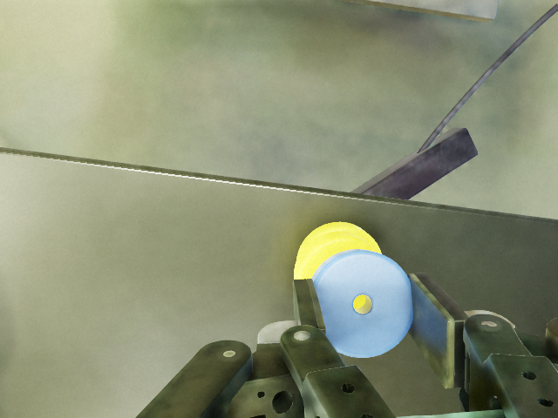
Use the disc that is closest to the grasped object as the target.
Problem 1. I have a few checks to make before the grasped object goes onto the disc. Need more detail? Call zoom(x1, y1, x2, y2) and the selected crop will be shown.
zoom(230, 210, 400, 380)
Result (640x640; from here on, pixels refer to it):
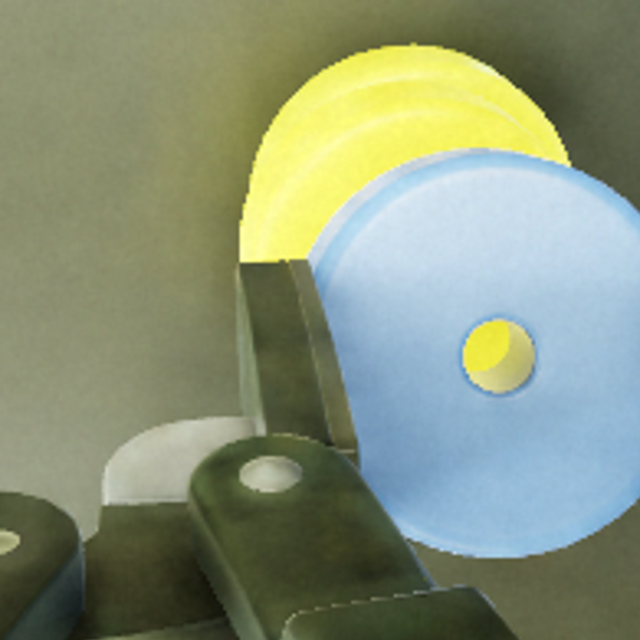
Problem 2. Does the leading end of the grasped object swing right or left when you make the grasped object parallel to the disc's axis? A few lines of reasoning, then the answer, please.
Leading end at (476, 337)
10 mm back along its center line: (498, 355)
If it were straight, that would be at (506, 380)
The difference has a component of 8.5 px left
At about 10.86 px/mm, that's 8.5 / 10.86 = 0.8 mm
Its rear end leans asin(0.8 / 10) = 5° that way, so its leading end points right
Answer: Left
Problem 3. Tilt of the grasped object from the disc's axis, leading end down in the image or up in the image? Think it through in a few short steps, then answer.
Leading end at (476, 337)
10 mm back along its center line: (498, 355)
If it were straight, that would be at (506, 380)
The difference has a component of 24.0 px up in the image
At about 10.47 px/mm, that's 24.0 / 10.47 = 2.3 mm
Its rear end leans asin(2.3 / 10) = 13° that way, so its leading end points down in the image
Answer: Down
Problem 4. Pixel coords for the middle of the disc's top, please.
(422, 268)
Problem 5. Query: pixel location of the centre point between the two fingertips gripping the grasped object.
(480, 338)
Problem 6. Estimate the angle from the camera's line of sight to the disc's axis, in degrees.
25°
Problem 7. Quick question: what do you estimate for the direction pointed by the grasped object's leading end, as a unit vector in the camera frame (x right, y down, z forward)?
[-0.04, 0.03, 1.00]
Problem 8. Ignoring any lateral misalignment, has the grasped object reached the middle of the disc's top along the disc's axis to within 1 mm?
No
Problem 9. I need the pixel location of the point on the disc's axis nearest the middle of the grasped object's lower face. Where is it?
(472, 338)
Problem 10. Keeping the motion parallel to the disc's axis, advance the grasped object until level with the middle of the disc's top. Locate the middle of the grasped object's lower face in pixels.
(426, 267)
